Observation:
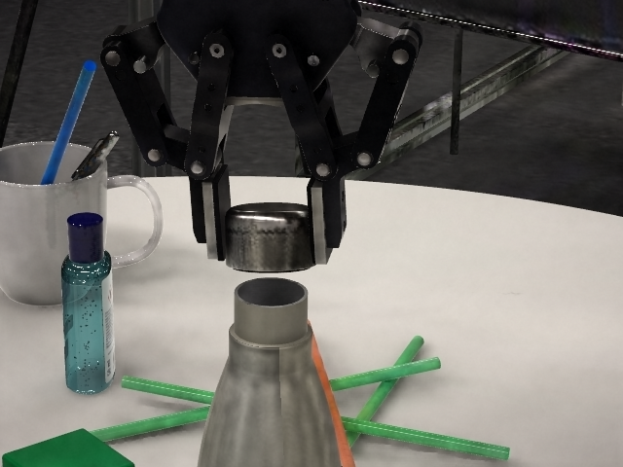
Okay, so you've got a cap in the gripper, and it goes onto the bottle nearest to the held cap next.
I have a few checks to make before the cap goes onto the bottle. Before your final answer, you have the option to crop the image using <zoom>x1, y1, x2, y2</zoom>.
<zoom>170, 160, 330, 320</zoom>
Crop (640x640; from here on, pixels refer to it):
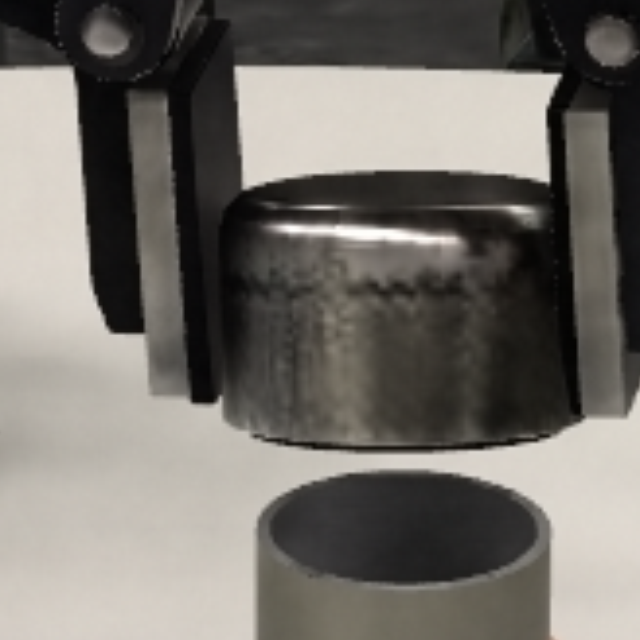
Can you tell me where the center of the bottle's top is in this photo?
(403, 528)
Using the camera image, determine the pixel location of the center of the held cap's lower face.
(404, 429)
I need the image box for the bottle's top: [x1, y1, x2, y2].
[256, 470, 549, 588]
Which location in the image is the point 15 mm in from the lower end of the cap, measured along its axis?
(403, 291)
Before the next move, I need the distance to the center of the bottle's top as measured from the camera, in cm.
91.0 cm
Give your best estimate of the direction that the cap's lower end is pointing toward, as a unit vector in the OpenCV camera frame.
[0.01, 0.99, 0.13]
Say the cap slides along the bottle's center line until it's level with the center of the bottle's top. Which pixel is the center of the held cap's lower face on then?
(404, 528)
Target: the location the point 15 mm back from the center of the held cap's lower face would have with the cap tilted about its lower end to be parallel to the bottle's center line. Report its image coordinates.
(405, 301)
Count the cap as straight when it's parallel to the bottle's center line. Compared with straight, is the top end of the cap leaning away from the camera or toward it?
Away
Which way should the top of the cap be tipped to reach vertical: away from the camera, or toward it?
toward
